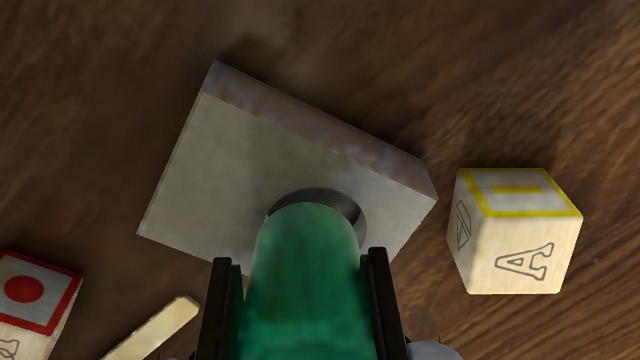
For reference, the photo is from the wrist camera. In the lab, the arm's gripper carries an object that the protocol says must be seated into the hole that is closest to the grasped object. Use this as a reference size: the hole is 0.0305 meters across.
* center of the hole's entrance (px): [315, 231]
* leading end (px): [306, 247]
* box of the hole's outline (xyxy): [263, 187, 366, 271]
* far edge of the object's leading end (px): [308, 291]
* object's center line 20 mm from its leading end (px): [307, 286]
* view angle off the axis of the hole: 36°
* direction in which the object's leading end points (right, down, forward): [-0.03, -0.36, 0.93]
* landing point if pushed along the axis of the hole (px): [306, 235]

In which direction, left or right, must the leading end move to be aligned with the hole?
right

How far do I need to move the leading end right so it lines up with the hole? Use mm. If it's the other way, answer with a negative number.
2.6

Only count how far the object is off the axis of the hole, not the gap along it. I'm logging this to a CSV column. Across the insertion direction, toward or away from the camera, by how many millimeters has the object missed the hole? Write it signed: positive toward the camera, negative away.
-1.5

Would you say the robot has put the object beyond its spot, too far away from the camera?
Yes

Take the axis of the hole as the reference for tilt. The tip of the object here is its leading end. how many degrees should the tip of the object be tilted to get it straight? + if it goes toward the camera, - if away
+9°

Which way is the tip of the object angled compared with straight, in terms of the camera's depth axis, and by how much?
Away from the camera, 9°
